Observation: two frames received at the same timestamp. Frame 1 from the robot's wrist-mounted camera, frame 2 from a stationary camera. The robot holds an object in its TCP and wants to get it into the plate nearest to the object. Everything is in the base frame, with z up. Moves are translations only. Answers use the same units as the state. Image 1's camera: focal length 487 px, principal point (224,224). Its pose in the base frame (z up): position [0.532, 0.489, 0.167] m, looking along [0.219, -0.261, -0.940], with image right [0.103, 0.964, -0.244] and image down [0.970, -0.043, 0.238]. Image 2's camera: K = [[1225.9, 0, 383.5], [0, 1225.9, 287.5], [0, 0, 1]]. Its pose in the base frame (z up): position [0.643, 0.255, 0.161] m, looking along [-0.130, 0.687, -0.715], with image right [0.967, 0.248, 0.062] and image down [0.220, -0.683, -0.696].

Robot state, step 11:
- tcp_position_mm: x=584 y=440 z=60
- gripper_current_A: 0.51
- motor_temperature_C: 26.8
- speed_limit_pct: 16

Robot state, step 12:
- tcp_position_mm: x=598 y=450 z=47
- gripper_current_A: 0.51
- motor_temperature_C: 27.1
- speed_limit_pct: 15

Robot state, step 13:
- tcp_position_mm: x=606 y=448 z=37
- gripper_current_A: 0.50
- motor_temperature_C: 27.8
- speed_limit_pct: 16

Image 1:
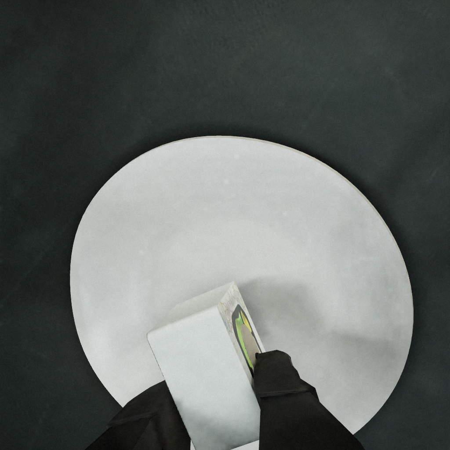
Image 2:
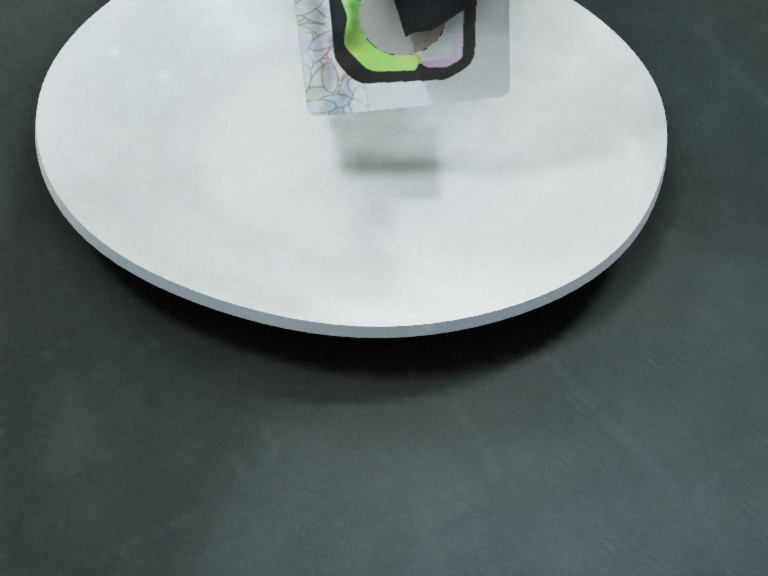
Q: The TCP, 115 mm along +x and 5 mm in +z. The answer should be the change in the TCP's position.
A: x=115 y=0 z=5
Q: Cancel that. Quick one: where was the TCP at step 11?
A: x=584 y=440 z=60
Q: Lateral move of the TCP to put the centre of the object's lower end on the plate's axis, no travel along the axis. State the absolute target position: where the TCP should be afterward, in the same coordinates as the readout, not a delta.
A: x=597 y=447 z=37
